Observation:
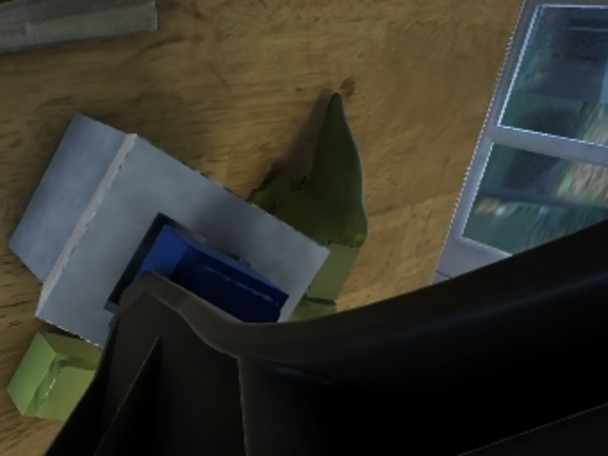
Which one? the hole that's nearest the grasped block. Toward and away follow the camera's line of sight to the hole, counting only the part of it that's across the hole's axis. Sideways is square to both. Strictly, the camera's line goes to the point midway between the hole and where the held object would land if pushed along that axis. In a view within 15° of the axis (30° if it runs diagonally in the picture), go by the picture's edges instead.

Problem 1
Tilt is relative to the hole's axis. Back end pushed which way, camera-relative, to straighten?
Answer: Toward the camera.
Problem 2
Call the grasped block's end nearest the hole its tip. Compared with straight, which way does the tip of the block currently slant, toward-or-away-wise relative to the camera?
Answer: Toward the camera
